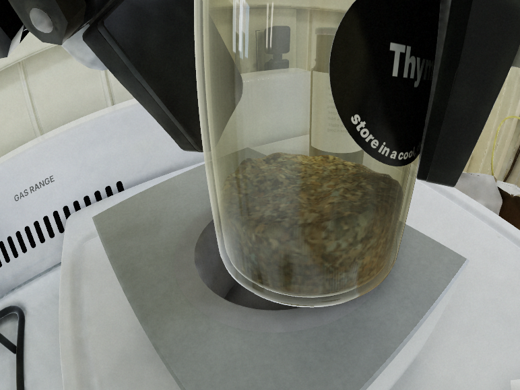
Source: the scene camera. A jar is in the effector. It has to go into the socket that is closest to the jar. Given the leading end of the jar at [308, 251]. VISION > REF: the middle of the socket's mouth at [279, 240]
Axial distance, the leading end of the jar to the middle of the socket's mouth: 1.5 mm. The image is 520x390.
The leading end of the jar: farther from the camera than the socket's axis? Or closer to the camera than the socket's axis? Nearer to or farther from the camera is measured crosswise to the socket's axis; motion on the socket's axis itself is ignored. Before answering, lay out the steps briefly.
Leading end at [308, 251], socket at [279, 240]
Gap along the axis ≈ 1.5 mm
Pushed straight in, it lands at [308, 255]
Its miss has a component of 16.2 px closer to the camera
Scale that way ≈ 2.53 px/mm
Offset = 16.2 / 2.53 = 6.4 mm
Answer: Closer
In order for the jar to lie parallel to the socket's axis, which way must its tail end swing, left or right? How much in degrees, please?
Left, 1°
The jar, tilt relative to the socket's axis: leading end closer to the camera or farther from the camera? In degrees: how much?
Closer, 4°
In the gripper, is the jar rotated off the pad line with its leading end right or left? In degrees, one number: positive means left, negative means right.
1
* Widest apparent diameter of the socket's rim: 172 px
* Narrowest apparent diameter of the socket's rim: 114 px
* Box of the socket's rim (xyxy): [194, 194, 365, 310]
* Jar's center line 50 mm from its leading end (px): [317, 33]
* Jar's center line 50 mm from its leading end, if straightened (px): [312, 33]
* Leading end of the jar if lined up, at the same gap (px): [279, 235]
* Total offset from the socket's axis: 9.8 mm
